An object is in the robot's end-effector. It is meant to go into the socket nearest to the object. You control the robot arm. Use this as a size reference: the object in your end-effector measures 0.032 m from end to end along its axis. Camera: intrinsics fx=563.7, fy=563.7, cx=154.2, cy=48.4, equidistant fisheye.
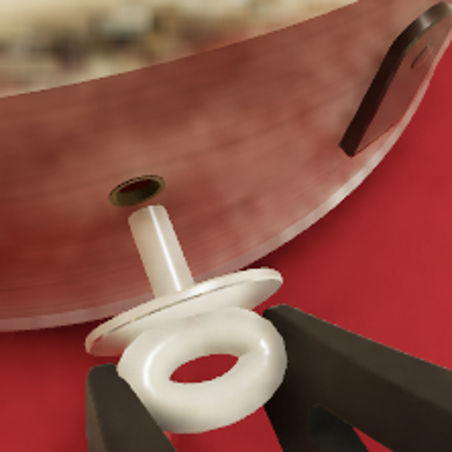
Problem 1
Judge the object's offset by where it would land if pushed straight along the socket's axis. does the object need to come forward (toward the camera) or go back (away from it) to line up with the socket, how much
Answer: forward, 4.9 mm

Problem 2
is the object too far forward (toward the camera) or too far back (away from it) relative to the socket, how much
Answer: too far back, 4.9 mm

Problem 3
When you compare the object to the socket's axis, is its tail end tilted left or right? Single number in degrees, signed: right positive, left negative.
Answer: 1
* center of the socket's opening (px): [137, 192]
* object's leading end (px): [146, 214]
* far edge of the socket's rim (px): [140, 201]
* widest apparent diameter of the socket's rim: 46 px
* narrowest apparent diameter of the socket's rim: 19 px
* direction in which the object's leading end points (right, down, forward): [-0.33, -0.73, 0.60]
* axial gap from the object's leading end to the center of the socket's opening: 1.5 mm
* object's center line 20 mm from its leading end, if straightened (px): [194, 345]
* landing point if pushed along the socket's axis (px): [143, 205]
